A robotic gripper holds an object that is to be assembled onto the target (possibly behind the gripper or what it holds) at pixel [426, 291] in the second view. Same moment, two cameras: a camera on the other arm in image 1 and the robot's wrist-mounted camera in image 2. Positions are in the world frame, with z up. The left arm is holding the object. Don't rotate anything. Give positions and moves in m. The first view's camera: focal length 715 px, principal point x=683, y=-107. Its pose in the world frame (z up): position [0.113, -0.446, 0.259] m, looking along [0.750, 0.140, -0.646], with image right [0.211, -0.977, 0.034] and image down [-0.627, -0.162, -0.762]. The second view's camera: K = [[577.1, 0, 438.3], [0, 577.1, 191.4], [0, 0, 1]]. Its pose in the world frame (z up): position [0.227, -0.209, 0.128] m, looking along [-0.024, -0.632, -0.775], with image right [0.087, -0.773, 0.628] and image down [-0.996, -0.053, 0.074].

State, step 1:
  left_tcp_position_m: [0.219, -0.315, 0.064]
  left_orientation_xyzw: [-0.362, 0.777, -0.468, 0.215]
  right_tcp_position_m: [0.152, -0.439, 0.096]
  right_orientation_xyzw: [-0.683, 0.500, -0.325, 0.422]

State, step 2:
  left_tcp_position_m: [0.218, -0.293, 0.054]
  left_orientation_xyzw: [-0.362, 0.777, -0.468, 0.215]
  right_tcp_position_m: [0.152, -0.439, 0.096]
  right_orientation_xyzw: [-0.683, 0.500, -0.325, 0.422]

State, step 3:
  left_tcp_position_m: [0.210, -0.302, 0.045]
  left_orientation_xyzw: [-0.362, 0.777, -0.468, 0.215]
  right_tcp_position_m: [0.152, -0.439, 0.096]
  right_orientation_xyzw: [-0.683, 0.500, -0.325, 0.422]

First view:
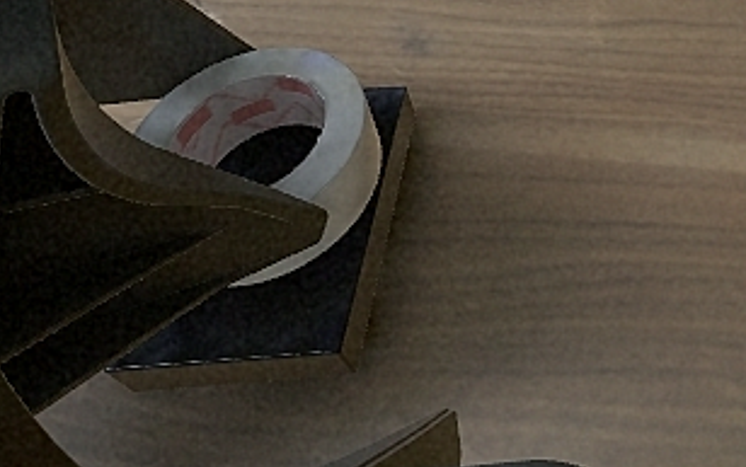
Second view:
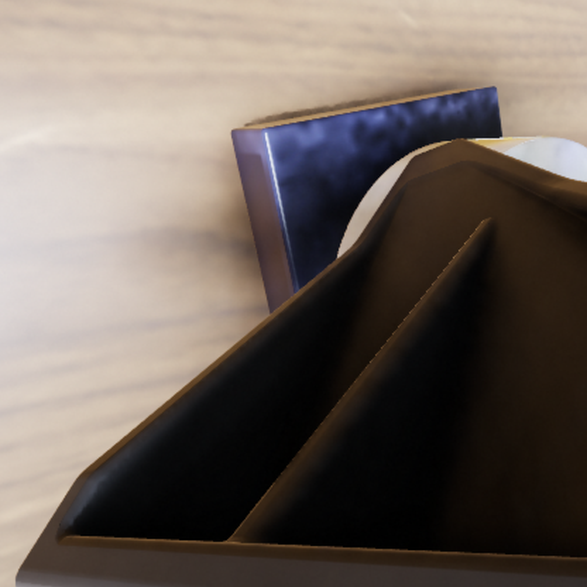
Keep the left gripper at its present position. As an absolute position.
[0.210, -0.302, 0.045]
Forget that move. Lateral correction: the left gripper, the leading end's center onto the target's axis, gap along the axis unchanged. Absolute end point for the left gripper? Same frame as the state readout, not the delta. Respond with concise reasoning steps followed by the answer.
Now at [0.210, -0.302, 0.045]
Move by [-0.004, 0.000, 0.000]
x: 0.210 - 0.004 = 0.206
y: -0.302 + 0.000 = -0.302
z: 0.045 + 0.000 = 0.045
So: [0.206, -0.302, 0.045]
